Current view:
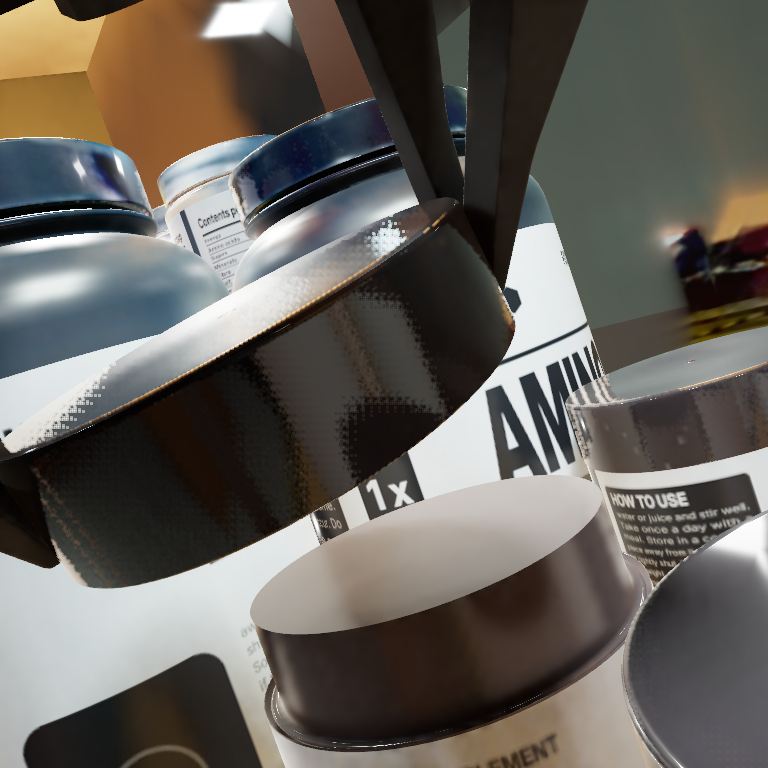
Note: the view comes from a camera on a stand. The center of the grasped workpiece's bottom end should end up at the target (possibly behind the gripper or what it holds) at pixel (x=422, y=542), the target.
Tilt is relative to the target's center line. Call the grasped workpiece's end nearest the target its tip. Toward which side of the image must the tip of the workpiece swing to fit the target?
Left
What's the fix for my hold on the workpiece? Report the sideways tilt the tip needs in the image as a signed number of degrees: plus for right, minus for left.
-10°
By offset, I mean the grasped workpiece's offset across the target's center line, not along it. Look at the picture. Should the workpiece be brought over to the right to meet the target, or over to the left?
right
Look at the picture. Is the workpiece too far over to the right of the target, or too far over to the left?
left
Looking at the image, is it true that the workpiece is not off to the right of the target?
Yes
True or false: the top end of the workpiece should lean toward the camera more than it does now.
False
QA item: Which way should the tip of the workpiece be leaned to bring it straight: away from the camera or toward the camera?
The tip should be leaned 11° toward the camera.
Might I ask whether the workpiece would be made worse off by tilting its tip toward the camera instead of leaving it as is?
No
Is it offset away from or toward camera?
Toward
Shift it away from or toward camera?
Away
